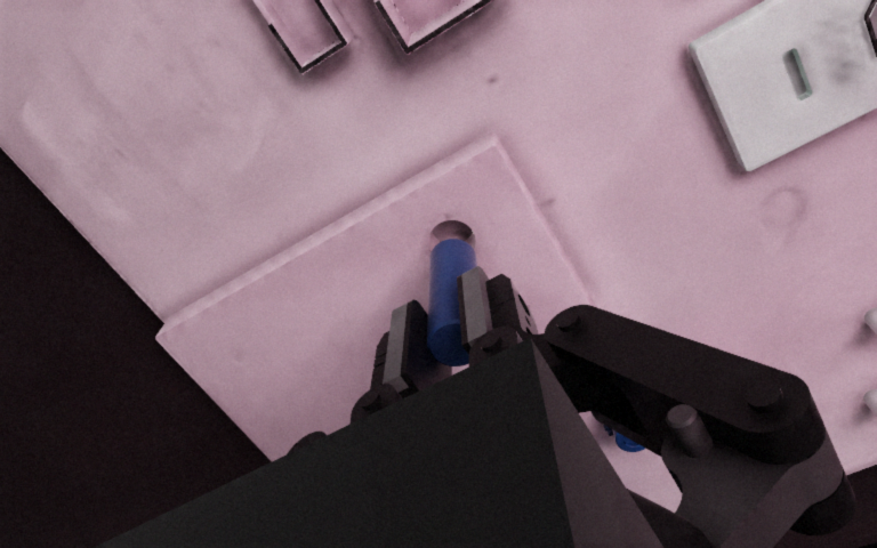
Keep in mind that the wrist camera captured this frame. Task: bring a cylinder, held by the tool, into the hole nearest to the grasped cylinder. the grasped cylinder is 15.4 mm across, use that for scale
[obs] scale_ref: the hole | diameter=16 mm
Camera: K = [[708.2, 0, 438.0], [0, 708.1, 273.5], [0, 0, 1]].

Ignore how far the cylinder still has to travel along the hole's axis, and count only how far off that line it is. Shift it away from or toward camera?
Away
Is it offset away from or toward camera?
Toward
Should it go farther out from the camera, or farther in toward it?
Farther out from the camera, 1.8 mm.
